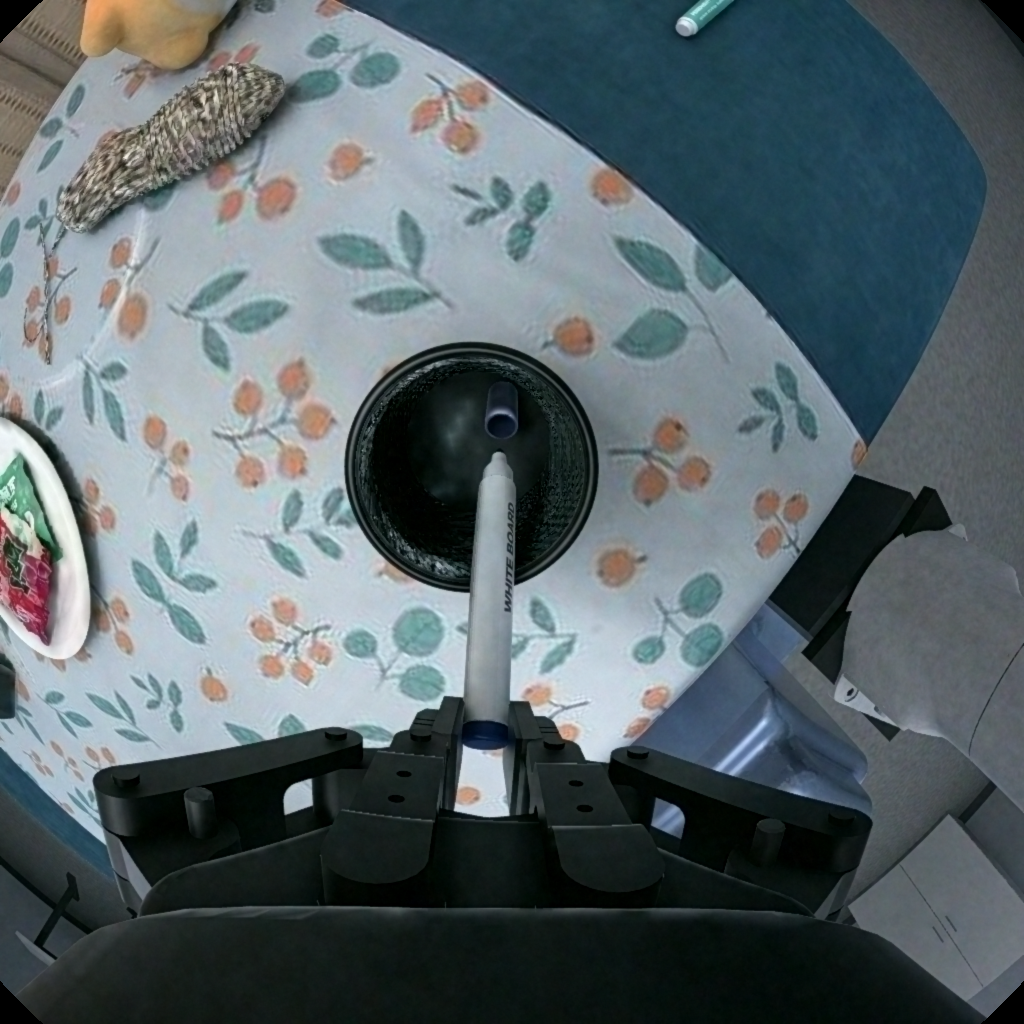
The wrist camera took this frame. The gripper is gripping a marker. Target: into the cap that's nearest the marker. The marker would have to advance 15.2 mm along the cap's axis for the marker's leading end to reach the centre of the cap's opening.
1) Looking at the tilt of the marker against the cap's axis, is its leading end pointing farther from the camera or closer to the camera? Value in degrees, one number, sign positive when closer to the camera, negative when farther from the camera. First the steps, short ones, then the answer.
Leading end at (499, 449)
50 mm back along its center line: (494, 531)
If it were straight, that would be at (495, 532)
The difference has a component of 0.6 px closer to the camera
At about 1.7 px/mm, that's 0.6 / 1.7 = 0.4 mm
Its back end leans asin(0.4 / 50) = 0° that way
Answer: 0
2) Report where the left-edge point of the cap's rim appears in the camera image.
(487, 425)
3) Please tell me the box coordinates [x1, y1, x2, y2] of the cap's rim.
[487, 415, 515, 437]
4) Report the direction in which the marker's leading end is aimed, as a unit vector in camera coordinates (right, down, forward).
[0.02, -0.72, 0.69]
